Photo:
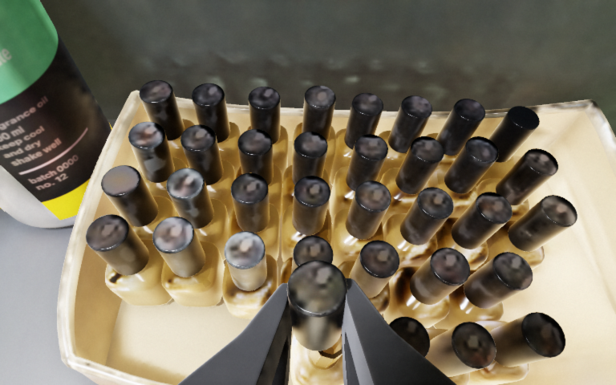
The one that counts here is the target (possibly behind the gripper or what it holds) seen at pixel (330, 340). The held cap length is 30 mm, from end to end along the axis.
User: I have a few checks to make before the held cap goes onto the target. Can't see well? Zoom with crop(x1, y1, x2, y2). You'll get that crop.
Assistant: crop(240, 250, 350, 360)
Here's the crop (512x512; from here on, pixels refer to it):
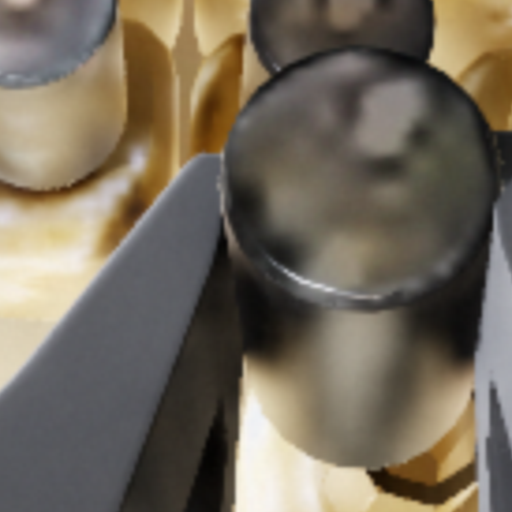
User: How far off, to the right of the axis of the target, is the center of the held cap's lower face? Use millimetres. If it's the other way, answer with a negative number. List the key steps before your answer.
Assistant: Leading end at x=361, y=354, target at x=423, y=422
Gap along the axis ≈ 16.3 mm
Pushed straight on, it lands at x=343, y=399
Its miss has a component of 79.9 px to the left
Scale that way ≈ 13.17 px/mm
Offset = 79.9 / 13.17 = 6.1 mm
=> -6.1
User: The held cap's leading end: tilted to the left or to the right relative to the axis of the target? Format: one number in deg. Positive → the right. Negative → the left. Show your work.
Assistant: Leading end at x=361, y=354
20 mm back along its center line: x=361, y=235
If it were straight, that would be at x=391, y=281
The difference has a component of 29.2 px to the left
At about 16.93 px/mm, that's 29.2 / 16.93 = 1.7 mm
Its upper end leans asin(1.7 / 20) = 5° that way, so its leading end points to the right
=> 5
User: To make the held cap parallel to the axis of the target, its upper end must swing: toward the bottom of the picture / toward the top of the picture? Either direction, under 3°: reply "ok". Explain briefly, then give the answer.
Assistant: Leading end at x=361, y=354
20 mm back along its center line: x=361, y=235
If it were straight, that would be at x=391, y=281
The difference has a component of 46.4 px toward the top of the picture
At about 17.16 px/mm, that's 46.4 / 17.16 = 2.7 mm
Its upper end leans asin(2.7 / 20) = 8° that way, so its leading end points toward the bottom of the picture
=> down
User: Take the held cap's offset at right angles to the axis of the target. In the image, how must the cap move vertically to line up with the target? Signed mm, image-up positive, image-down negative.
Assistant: -1.6 mm
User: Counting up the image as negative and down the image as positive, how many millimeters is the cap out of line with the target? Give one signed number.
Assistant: -1.6 mm
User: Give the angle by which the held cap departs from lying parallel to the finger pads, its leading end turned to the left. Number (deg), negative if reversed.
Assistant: 0
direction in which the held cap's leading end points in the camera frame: [0.02, 0.62, 0.78]
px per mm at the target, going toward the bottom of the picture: 14.0
